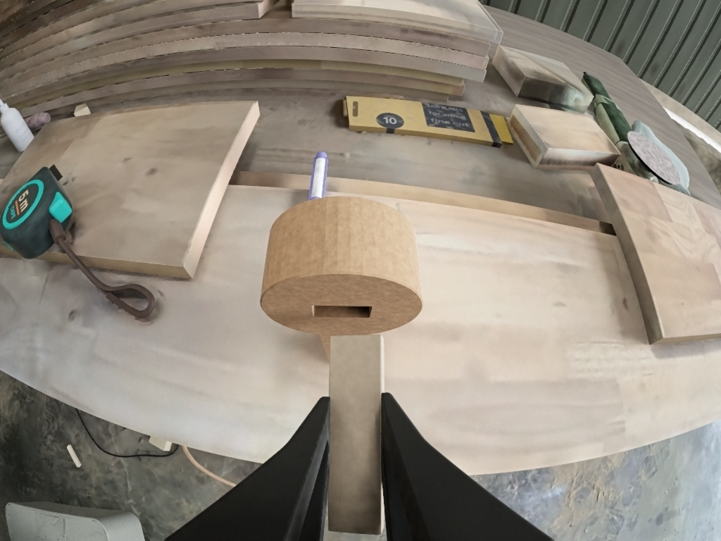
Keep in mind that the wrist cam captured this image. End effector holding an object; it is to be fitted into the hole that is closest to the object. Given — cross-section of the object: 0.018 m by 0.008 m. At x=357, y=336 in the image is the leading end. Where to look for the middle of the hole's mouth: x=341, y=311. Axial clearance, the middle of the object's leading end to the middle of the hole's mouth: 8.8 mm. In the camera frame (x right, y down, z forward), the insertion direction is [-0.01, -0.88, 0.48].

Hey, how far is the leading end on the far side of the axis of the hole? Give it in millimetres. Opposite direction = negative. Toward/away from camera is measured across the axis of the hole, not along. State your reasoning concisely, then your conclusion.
Leading end at x=357, y=336, hole at x=341, y=311
Gap along the axis ≈ 8.8 mm
Pushed straight in, it lands at x=357, y=313
Its miss has a component of 2.0 px farther from the camera
Scale that way ≈ 1.03 px/mm
Offset = 2.0 / 1.03 = 1.9 mm
So: +1.9
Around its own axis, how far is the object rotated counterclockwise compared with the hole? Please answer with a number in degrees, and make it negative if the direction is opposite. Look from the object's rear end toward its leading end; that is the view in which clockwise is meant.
+14
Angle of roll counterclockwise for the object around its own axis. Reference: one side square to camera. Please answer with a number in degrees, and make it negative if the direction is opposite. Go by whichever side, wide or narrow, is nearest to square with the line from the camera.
+11
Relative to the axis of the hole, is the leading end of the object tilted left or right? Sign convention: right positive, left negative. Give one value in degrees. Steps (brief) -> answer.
Leading end at x=357, y=336
50 mm back along its center line: x=356, y=478
If it were straight, that would be at x=359, y=481
The difference has a component of 2.1 px left
At about 3.05 px/mm, that's 2.1 / 3.05 = 0.7 mm
Its rear end leans asin(0.7 / 50) = 1° that way, so its leading end points right
So: +1
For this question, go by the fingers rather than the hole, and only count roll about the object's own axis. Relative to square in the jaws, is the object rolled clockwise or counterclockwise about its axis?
counterclockwise
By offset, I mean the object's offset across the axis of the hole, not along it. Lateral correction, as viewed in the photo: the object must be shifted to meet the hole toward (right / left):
Left
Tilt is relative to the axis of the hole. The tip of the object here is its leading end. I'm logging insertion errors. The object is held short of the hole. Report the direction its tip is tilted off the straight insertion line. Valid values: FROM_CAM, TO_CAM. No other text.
TO_CAM
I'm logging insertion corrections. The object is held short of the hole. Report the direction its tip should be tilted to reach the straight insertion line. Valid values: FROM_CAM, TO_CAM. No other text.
FROM_CAM
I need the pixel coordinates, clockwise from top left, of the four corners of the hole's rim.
x=311, y=305, x=372, y=306, x=369, y=317, x=313, y=316
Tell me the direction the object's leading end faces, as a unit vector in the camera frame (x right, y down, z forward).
[0.00, -0.93, 0.37]
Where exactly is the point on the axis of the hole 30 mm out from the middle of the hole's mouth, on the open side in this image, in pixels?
x=341, y=395
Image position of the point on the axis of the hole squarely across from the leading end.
x=341, y=335
